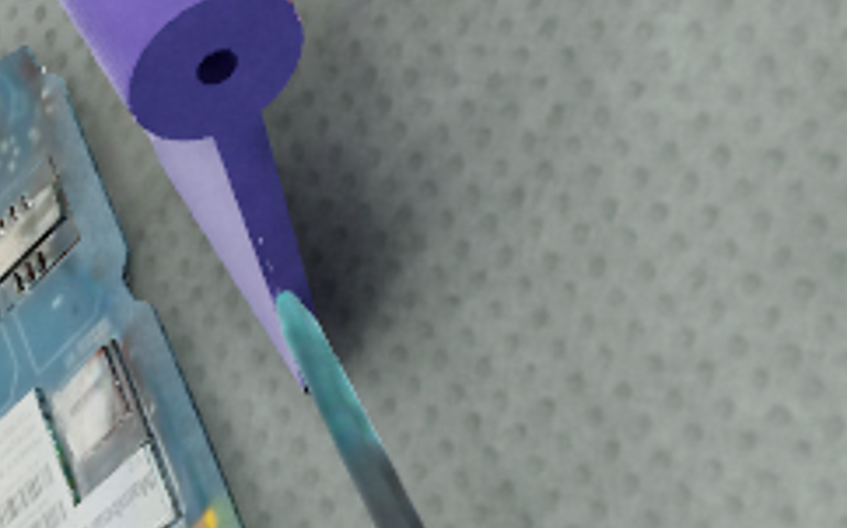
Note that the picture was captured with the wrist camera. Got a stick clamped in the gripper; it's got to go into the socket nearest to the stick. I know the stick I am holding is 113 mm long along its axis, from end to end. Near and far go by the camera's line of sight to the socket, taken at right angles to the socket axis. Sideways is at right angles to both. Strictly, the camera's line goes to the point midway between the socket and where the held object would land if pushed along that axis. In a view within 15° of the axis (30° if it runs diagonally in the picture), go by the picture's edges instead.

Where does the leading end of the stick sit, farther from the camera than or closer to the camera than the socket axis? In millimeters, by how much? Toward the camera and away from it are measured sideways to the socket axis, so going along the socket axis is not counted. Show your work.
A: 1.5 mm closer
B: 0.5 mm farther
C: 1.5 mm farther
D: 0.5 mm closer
Leading end at [284, 298], socket at [217, 67]
Gap along the axis ≈ 26.8 mm
Pushed straight in, it lands at [165, 114]
Its miss has a component of 10.2 px farther from the camera
Scale that way ≈ 6.6 px/mm
Offset = 10.2 / 6.6 = 1.5 mm
Final answer: C
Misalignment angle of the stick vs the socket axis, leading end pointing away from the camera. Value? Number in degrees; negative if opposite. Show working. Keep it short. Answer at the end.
If it were straight, the stick would be seen about 55° from end-on
It's seen about 51° from end-on
Its tail end leans 55 - 51 = 4° closer to the camera, so its leading end points farther from the camera
Final answer: 4
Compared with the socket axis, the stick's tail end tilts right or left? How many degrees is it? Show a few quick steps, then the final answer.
Leading end at [284, 298]
20 mm back along its center line: [363, 455]
If it were straight, that would be at [384, 453]
The difference has a component of 17.7 px left
At about 11.3 px/mm, that's 17.7 / 11.3 = 1.6 mm
Its tail end leans asin(1.6 / 20) = 5° that way, so its leading end points right
Final answer: 5° left
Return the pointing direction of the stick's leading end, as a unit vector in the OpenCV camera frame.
[-0.34, -0.72, 0.61]
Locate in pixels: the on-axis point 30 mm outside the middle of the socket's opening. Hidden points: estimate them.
[356, 273]
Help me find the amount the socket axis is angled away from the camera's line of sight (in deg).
49
